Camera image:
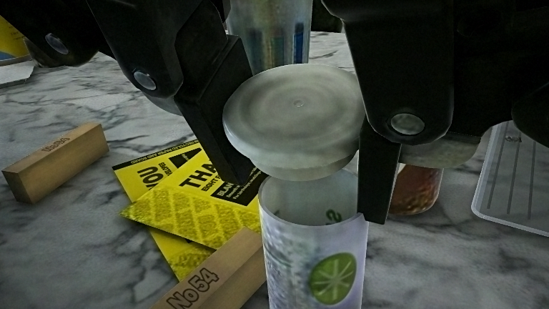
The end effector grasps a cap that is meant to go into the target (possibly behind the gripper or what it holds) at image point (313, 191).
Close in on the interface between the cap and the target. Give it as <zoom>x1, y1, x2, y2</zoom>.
<zoom>170, 59, 420, 309</zoom>
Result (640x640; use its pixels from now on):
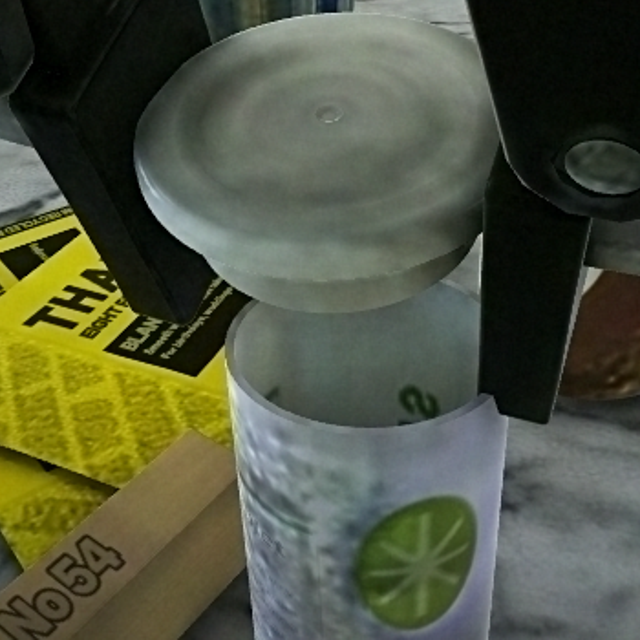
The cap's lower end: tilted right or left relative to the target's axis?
Right
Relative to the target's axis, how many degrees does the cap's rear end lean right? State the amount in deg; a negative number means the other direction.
-2
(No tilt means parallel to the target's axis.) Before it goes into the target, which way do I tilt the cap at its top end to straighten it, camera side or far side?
Far side
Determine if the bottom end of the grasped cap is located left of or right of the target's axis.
Left
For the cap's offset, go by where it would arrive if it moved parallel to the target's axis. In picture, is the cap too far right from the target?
No
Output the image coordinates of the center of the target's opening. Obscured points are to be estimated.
(367, 339)
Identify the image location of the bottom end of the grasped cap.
(335, 205)
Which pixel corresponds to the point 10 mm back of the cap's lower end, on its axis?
(330, 121)
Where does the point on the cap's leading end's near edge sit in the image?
(336, 313)
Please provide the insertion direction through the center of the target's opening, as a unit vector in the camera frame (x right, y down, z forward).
[0.06, 0.87, 0.49]
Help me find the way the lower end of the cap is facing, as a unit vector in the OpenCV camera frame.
[0.10, 0.71, 0.69]
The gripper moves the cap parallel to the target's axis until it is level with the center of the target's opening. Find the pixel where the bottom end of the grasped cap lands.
(339, 341)
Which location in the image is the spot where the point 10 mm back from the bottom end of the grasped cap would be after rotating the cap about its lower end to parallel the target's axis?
(333, 107)
